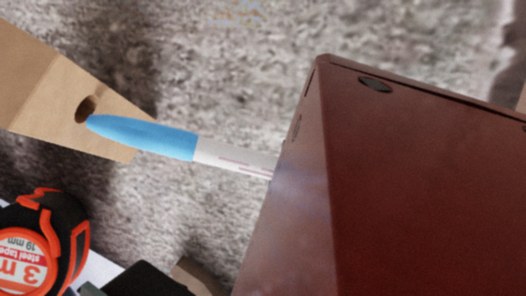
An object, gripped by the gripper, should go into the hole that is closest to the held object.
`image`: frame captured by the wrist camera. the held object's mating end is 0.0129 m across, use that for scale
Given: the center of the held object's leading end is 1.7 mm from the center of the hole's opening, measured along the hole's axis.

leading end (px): x=86, y=120
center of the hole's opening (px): x=86, y=108
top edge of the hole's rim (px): x=96, y=94
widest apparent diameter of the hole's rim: 34 px
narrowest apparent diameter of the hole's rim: 16 px
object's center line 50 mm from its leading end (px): x=198, y=149
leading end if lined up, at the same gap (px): x=89, y=110
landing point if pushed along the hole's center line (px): x=82, y=118
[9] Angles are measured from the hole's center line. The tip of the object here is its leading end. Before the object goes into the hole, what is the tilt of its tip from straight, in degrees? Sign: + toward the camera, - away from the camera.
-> +10°
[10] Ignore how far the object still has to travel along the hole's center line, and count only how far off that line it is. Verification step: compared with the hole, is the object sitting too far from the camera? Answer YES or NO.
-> YES
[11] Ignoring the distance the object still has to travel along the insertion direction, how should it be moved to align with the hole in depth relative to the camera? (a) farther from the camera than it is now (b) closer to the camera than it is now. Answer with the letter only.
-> b
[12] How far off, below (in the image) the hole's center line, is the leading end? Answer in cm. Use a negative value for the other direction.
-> 0.43
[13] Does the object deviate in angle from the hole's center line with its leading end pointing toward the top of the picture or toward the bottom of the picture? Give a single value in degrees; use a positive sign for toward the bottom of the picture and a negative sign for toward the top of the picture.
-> 17
